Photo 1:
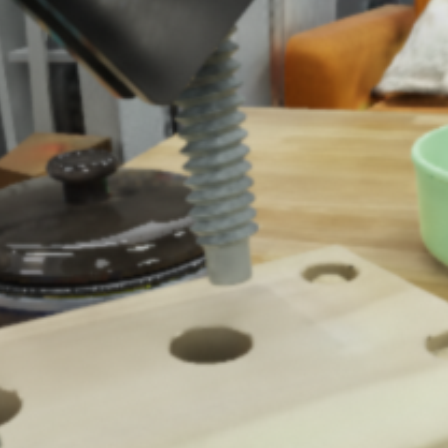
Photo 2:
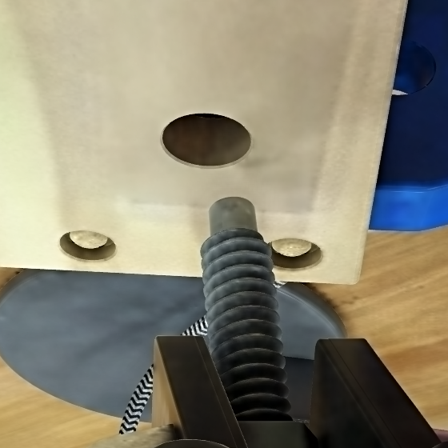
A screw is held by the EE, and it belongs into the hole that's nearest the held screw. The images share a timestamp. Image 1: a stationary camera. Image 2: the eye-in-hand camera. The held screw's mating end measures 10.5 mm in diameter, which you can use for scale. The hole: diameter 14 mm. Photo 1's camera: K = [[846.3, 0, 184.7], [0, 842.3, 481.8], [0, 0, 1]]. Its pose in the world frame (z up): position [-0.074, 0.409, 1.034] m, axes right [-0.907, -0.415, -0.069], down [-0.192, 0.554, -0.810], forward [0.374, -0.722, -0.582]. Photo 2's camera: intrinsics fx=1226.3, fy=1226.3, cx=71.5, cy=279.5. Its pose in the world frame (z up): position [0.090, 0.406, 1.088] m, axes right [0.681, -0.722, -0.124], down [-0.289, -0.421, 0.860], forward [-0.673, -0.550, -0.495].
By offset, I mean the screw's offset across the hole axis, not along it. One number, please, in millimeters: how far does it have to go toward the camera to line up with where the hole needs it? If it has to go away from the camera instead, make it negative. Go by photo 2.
+6.3 mm

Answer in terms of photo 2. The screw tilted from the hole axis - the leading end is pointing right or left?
left

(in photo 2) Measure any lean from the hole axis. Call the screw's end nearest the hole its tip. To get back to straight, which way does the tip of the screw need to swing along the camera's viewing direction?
Toward the camera

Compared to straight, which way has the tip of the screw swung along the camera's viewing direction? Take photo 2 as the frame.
Away from the camera

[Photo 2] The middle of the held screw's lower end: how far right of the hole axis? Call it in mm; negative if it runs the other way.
4.7

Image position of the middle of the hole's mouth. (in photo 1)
(210, 343)

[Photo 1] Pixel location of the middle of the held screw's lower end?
(230, 280)

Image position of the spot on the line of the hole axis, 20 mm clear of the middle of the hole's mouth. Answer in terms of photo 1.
(203, 226)

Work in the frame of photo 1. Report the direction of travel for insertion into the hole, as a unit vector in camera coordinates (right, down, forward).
[0.07, 0.81, 0.58]

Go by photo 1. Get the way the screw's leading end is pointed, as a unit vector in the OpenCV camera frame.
[0.15, 0.87, 0.47]

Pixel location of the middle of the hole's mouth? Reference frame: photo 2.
(206, 141)

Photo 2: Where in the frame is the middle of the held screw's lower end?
(231, 208)

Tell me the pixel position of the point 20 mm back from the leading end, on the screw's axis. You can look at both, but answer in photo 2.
(242, 316)

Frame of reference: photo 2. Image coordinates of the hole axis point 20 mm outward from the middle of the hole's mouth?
(197, 248)

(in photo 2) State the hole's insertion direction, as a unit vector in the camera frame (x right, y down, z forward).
[0.12, -0.86, 0.49]

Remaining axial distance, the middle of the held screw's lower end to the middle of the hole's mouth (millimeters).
8.2 mm

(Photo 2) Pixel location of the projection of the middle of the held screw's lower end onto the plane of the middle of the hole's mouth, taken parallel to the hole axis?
(234, 166)

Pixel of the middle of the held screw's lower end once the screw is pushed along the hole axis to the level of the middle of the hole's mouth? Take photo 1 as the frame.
(232, 324)

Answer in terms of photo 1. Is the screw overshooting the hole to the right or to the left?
right
